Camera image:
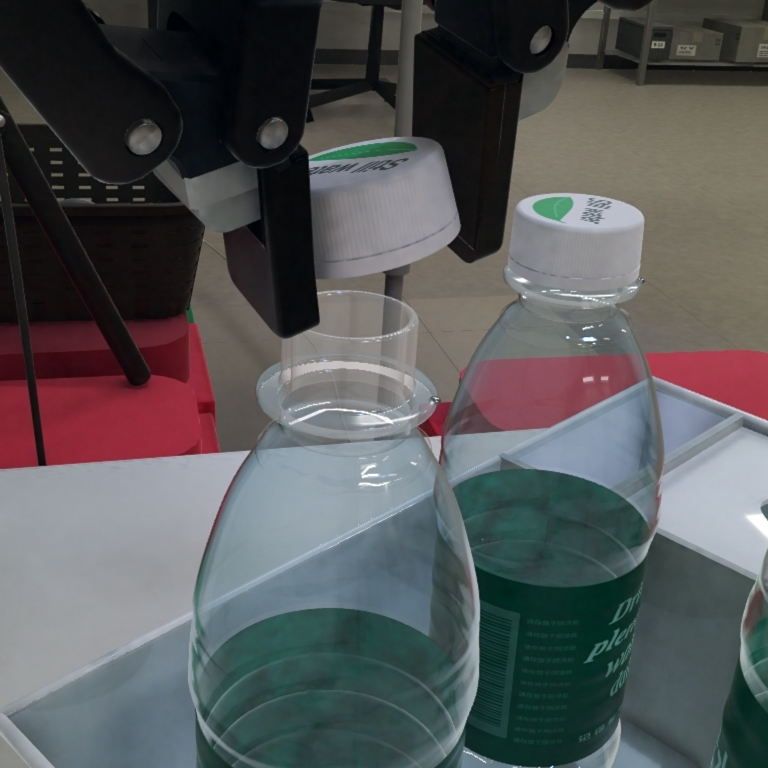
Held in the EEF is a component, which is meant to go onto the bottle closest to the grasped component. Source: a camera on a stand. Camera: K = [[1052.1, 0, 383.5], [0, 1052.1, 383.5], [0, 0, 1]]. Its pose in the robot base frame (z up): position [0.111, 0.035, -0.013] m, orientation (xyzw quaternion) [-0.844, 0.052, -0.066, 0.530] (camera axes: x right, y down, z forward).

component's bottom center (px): [371, 244]
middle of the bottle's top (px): [350, 313]
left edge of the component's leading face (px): [283, 262]
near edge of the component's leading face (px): [370, 274]
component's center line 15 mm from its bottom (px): [353, 163]
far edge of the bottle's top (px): [352, 289]
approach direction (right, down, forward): [-0.06, 0.90, 0.43]
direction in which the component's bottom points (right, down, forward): [0.21, 0.88, 0.42]
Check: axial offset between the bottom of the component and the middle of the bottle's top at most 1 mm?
no
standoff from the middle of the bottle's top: 13.0 mm
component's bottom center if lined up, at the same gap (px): [353, 245]
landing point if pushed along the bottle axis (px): [367, 311]
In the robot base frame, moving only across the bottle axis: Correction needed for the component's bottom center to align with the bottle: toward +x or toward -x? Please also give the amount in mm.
-x, 3.4 mm
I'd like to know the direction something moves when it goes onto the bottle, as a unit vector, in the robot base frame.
[0.00, 0.00, -1.00]
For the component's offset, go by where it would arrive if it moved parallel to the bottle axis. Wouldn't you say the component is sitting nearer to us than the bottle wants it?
No
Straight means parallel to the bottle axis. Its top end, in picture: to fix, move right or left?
right
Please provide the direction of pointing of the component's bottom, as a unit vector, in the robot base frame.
[0.26, -0.04, -0.97]
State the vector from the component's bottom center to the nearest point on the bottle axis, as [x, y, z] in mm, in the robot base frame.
[-3.4, -0.8, 0.0]
